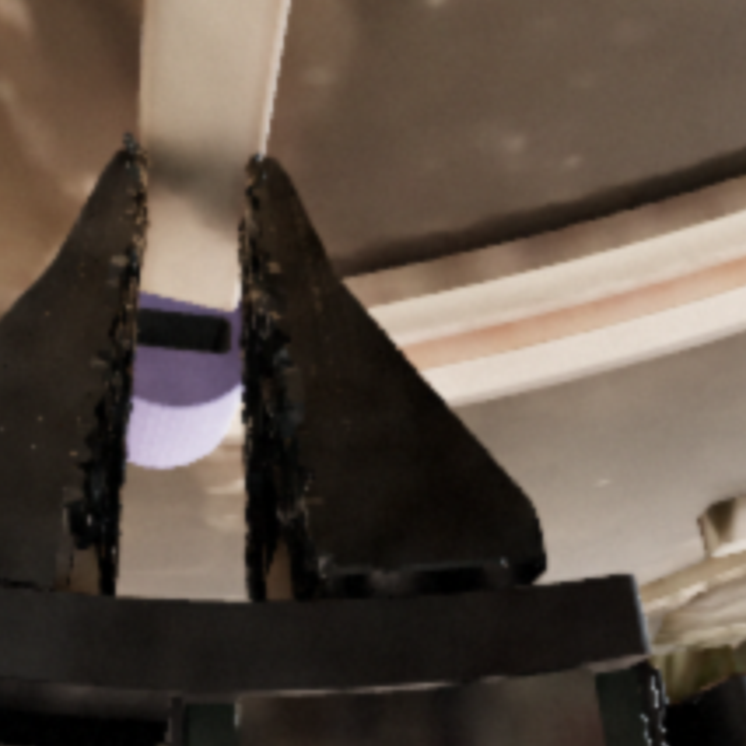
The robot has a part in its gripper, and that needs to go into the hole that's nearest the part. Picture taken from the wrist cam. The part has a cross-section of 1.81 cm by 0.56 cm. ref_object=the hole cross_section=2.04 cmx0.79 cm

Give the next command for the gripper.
Tilt the part's rear end 5.1° right, pivoting on its leading end. Turn it 11.1° counterclockwise, as seen from its rear end. Move the part 3 mm away from the camera. Then guide it straight in.
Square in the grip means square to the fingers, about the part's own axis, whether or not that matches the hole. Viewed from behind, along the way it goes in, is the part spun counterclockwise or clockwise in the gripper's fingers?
clockwise
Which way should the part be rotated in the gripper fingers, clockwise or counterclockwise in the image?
Counterclockwise
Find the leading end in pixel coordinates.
[187, 288]
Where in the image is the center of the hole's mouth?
[174, 330]
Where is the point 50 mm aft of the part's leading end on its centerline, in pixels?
[207, 88]
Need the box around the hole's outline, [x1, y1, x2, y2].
[119, 306, 227, 353]
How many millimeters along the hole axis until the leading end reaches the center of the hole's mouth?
20 mm
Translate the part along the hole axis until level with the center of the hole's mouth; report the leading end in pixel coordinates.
[173, 342]
